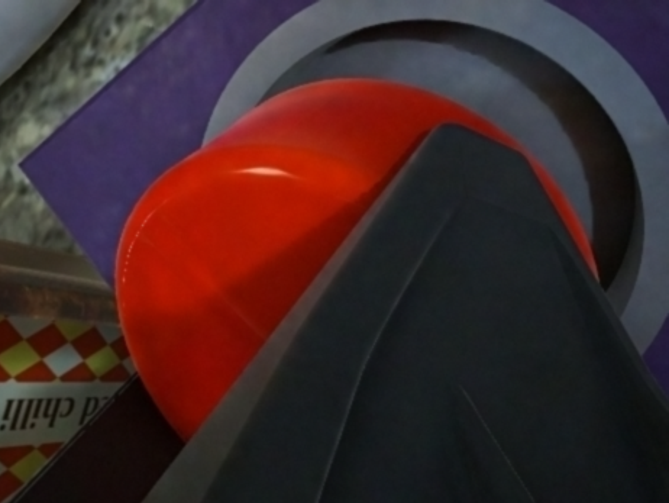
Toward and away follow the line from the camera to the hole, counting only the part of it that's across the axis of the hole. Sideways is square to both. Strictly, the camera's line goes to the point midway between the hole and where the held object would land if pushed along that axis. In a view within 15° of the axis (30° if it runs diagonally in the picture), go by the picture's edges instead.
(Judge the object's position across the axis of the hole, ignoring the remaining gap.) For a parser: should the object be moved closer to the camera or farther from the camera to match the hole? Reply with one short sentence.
It should be moved closer to the camera.
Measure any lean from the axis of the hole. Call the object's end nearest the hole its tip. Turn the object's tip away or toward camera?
away
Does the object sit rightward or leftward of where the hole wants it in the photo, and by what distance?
Leftward, 1 mm
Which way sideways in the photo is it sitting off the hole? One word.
left
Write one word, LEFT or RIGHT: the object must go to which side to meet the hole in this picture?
RIGHT
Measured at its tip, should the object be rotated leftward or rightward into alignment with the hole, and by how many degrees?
Leftward, 5°
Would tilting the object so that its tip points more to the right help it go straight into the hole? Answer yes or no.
no
